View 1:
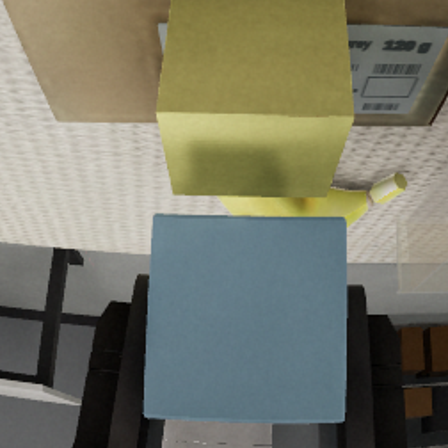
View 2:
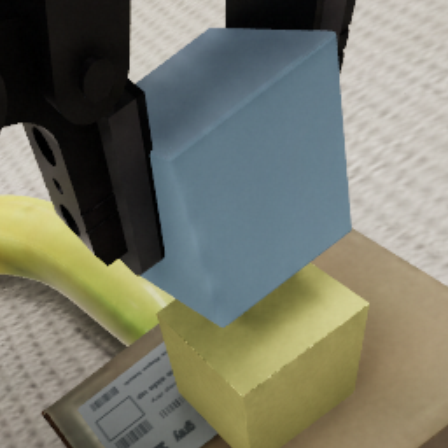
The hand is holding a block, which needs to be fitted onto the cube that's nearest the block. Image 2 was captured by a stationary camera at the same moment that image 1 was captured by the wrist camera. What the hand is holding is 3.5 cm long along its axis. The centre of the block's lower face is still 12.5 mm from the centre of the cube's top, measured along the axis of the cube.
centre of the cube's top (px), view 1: (252, 161)
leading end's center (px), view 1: (249, 230)
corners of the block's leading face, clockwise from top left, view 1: (151, 212), (347, 215), (322, 242), (175, 239)
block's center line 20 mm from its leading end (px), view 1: (246, 330)
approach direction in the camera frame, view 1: [0.04, -0.85, 0.53]
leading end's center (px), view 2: (236, 255)
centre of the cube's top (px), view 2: (255, 308)
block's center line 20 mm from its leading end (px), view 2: (213, 168)
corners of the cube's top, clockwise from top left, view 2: (153, 312), (265, 230), (371, 302), (242, 397)
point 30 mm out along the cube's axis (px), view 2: (245, 199)
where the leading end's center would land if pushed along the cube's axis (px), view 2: (241, 295)
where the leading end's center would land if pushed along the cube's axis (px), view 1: (250, 173)
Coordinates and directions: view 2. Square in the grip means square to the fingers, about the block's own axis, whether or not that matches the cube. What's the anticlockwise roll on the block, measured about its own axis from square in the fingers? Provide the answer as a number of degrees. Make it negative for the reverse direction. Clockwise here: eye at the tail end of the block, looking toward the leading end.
0
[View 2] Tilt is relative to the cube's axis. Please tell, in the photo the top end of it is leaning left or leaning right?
left
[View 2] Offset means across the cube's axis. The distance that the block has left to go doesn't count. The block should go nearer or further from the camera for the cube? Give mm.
Nearer, 4.6 mm.
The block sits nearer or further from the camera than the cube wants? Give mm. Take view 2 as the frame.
Further, 4.6 mm.
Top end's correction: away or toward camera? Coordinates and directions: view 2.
toward
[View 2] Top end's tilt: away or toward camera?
away
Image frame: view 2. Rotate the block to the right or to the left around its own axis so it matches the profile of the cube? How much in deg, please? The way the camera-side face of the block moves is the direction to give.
1 deg left
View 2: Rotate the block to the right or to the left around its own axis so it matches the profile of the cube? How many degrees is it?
1 deg left
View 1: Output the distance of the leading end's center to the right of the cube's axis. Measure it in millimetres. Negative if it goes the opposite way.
-0.4
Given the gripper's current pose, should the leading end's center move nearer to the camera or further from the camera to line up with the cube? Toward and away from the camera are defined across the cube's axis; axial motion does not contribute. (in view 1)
nearer
